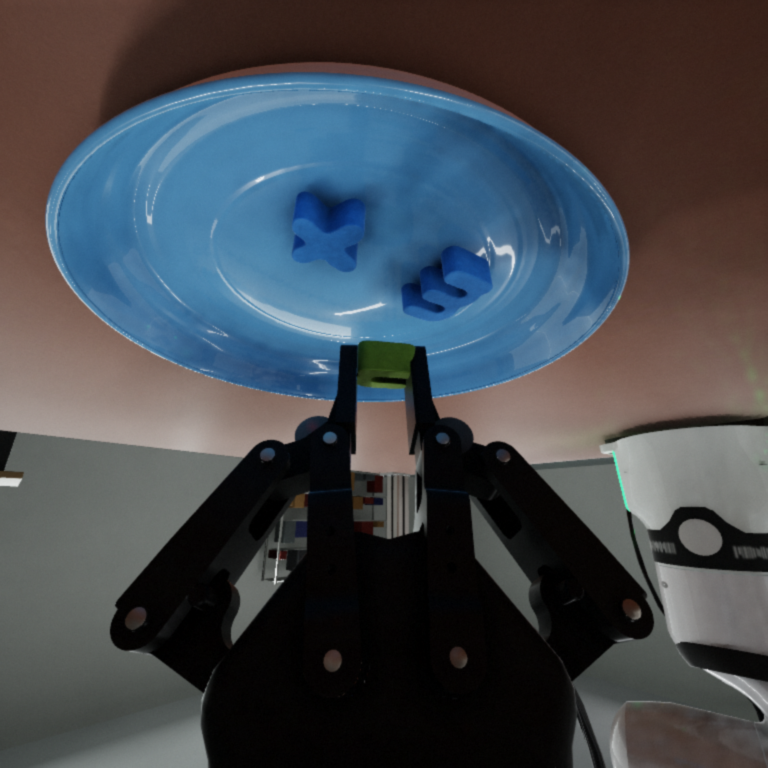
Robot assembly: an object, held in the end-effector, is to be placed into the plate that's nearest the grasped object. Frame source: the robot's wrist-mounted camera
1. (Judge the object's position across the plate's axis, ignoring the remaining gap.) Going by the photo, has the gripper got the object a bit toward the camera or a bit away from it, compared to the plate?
A bit toward the camera, 2.9 mm.

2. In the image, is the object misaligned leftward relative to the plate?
No
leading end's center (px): [383, 352]
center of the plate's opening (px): [352, 335]
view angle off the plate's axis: 64 deg
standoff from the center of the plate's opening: 8.7 mm
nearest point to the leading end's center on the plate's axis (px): [351, 354]
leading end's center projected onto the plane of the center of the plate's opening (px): [383, 333]
